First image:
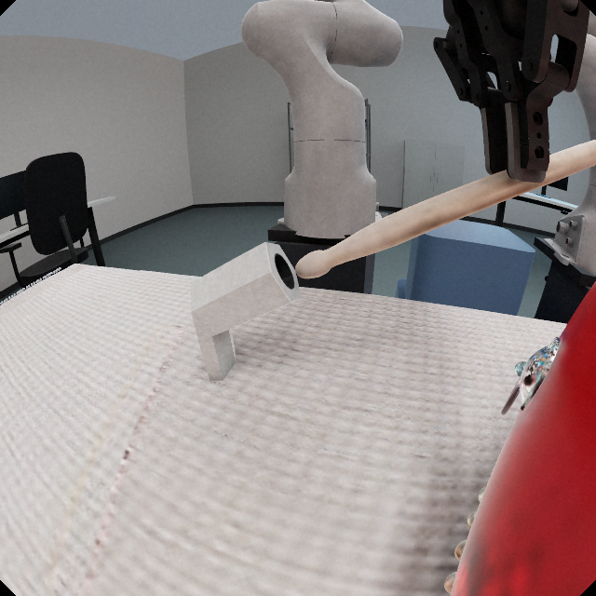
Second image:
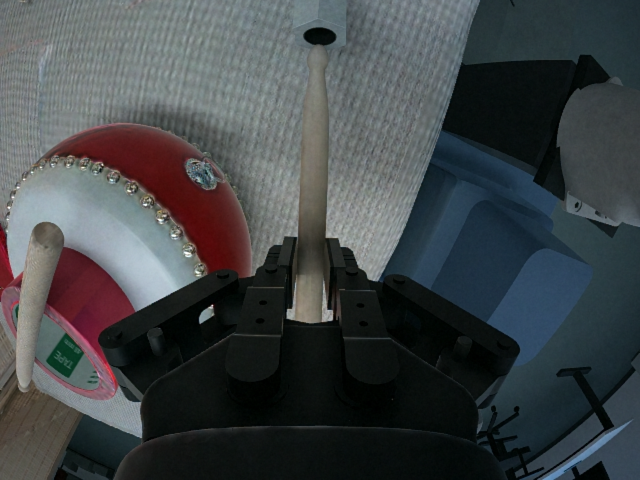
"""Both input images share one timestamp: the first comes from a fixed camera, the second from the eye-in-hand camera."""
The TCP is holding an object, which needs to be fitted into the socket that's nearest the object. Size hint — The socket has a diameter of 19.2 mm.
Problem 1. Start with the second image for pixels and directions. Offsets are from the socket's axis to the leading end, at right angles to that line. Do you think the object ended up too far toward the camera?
No
